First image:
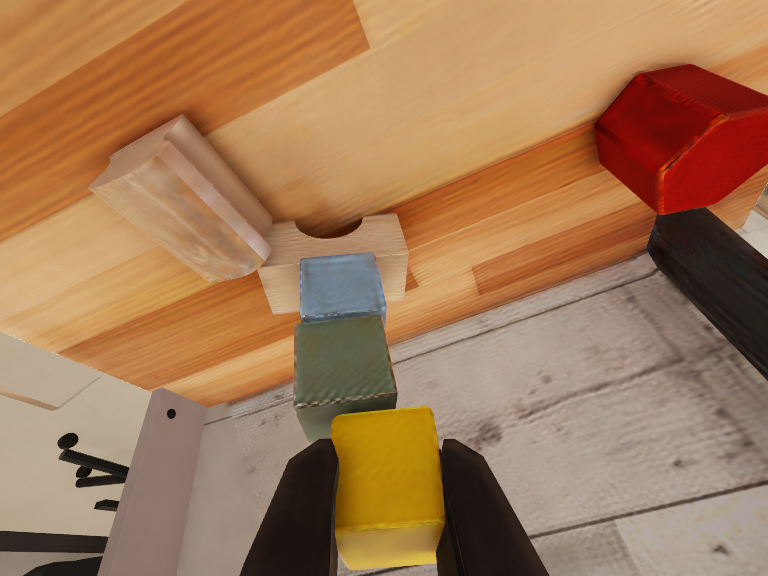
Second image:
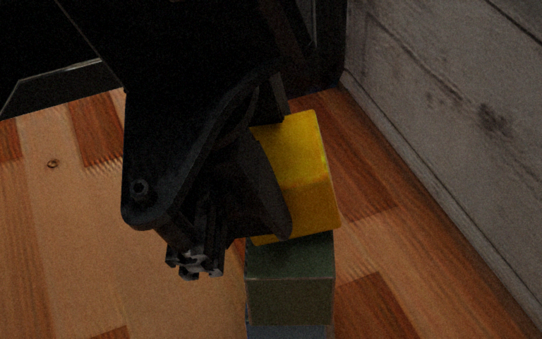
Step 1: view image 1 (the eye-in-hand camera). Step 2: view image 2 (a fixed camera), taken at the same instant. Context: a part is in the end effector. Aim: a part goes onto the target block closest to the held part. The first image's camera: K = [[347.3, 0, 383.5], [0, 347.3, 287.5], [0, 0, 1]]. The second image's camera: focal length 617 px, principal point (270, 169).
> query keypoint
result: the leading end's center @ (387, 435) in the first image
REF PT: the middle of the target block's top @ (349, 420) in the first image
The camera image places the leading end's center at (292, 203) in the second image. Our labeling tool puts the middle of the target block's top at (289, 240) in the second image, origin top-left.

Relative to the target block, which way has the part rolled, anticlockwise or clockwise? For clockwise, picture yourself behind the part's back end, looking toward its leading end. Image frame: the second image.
anticlockwise
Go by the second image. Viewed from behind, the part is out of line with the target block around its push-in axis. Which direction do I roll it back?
Clockwise
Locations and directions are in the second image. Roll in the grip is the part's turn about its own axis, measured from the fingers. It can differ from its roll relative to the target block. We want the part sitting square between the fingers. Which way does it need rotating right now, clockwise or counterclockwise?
It needs rotating clockwise, by 8°.
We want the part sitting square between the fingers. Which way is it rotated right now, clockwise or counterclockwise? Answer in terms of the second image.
Right now it's rotated counterclockwise, by 8°.
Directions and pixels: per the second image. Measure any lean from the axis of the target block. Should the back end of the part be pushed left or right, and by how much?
Right, 11°
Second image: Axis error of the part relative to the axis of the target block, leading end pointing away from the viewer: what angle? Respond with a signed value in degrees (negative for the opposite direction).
+7
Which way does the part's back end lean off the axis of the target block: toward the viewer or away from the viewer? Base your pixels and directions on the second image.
toward
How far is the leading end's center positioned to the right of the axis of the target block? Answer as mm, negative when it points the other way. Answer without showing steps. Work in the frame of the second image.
+1.5
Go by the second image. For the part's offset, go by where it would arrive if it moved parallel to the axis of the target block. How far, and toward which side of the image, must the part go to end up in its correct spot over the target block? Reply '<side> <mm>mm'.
left 1.5mm
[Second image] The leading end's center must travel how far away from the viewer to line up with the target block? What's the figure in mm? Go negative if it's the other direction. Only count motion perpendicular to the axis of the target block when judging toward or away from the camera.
-11.1
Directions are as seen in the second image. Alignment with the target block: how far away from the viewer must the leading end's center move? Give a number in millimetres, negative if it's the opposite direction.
-11.1
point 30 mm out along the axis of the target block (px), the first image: (360, 536)
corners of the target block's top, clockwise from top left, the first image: (292, 408), (398, 392), (394, 430), (307, 444)
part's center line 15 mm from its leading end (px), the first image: (389, 487)
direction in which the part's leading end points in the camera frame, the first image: [-0.04, -0.61, 0.79]
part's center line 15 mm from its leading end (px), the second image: (283, 178)
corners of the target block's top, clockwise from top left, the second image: (246, 206), (332, 205), (336, 279), (242, 279)
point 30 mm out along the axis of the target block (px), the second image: (287, 179)
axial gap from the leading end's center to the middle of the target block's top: 5.9 mm
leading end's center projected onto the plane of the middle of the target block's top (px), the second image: (293, 214)
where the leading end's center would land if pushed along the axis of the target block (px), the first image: (384, 417)
